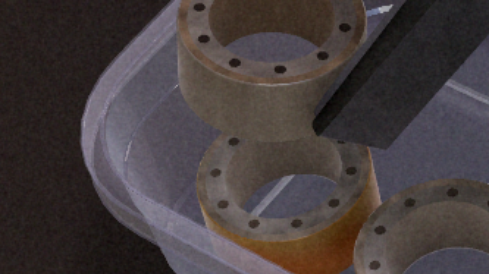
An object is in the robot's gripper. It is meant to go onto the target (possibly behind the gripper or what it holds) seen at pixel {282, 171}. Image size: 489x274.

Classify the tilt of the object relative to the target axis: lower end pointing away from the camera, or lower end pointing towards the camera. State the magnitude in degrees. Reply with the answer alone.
Towards, 1°

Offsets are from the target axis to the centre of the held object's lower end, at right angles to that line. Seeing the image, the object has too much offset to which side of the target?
The right

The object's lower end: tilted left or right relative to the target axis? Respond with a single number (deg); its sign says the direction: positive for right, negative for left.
-10

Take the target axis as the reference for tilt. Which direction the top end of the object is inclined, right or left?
It is inclined to the right.
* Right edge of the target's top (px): (370, 149)
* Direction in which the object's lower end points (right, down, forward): [0.03, 0.66, 0.75]
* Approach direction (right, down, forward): [0.20, 0.62, 0.76]
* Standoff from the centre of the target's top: 32.3 mm
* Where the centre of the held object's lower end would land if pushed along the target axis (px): (295, 167)
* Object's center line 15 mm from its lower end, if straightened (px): (259, 30)
